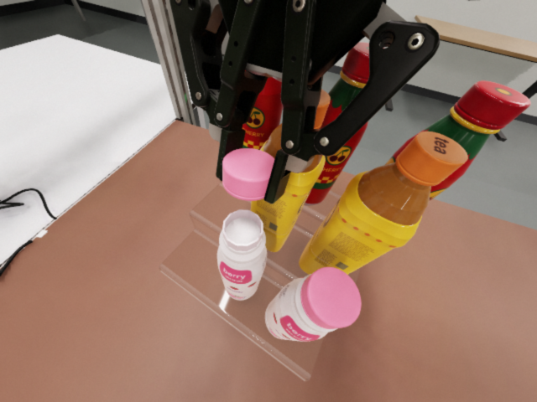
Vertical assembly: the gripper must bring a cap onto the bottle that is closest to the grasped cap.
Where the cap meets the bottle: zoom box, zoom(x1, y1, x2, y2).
zoom(170, 140, 310, 280)
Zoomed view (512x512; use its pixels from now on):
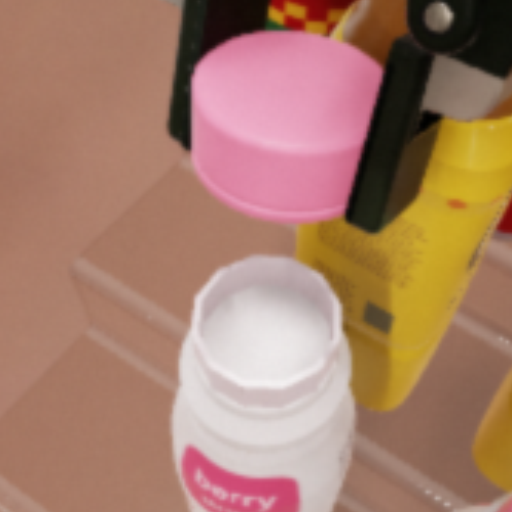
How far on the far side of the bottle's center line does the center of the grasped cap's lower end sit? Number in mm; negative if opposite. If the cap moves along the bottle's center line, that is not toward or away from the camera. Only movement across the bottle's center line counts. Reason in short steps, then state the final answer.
Lower end at (289, 158), bottle at (267, 318)
Gap along the axis ≈ 30.6 mm
Pushed straight on, it lands at (285, 239)
Its miss has a component of 79.3 px further from the camera
Scale that way ≈ 3.67 px/mm
Offset = 79.3 / 3.67 = 21.6 mm
Final answer: 21.6
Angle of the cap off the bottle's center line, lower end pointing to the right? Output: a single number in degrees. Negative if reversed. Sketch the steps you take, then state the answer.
Lower end at (289, 158)
10 mm back along its center line: (293, 120)
If it were straight, that would be at (291, 125)
The difference has a component of 1.3 px to the right
At about 5.09 px/mm, that's 1.3 / 5.09 = 0.3 mm
Its upper end leans asin(0.3 / 10) = 2° that way, so its lower end points to the left
Final answer: -2
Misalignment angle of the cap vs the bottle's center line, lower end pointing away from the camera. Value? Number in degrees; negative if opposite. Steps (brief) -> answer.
If it were straight, the cap would be seen about 40° from end-on
It's seen about 49° from end-on
Its upper end leans 49 - 40 = 9° further from the camera, so its lower end points nearer to the camera
Final answer: -9
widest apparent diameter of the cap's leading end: 192 px
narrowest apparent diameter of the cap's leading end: 124 px
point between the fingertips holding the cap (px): (289, 172)
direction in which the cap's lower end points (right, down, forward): [-0.14, 0.69, 0.71]
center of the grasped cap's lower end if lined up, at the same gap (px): (269, 244)
